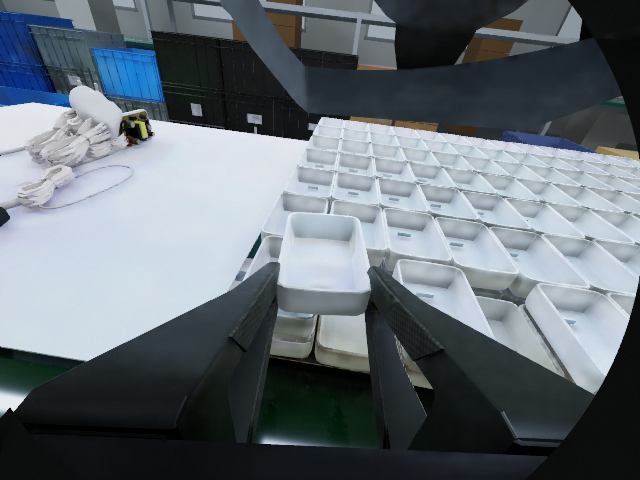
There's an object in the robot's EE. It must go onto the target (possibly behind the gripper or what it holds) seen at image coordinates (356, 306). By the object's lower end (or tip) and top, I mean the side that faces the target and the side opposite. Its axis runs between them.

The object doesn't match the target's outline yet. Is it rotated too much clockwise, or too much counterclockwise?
It's rotated too much counterclockwise.
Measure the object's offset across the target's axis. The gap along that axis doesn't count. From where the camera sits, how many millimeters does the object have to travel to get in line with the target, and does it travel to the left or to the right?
21.4 mm, to the right
